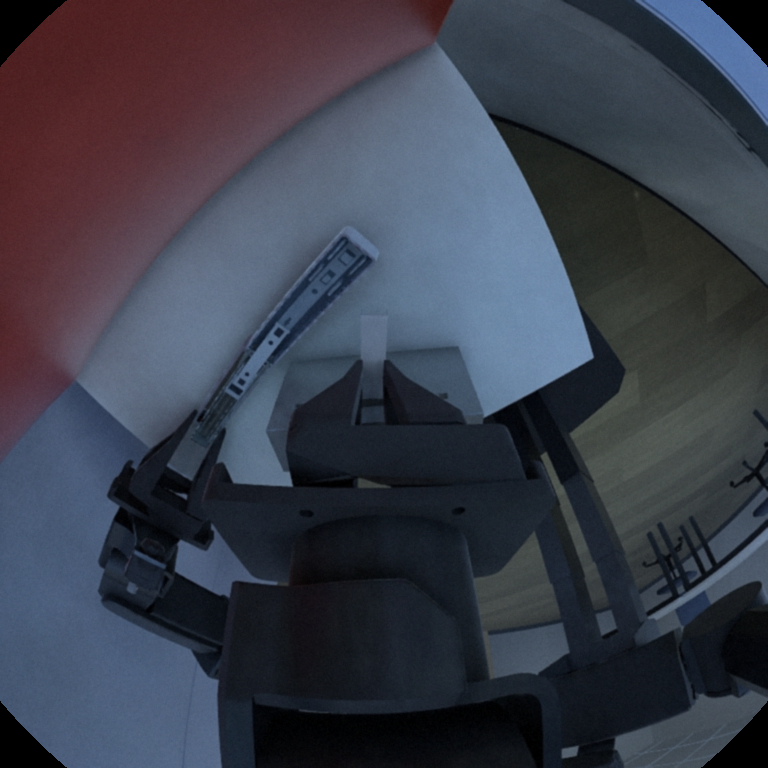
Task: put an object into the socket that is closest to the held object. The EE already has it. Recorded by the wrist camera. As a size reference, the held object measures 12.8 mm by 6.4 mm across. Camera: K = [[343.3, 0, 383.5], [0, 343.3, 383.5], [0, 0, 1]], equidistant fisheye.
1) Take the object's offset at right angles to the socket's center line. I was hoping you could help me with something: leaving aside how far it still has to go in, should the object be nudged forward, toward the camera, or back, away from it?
forward
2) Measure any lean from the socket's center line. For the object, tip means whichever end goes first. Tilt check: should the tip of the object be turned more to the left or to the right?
right
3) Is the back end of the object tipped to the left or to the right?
right
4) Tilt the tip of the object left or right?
Right
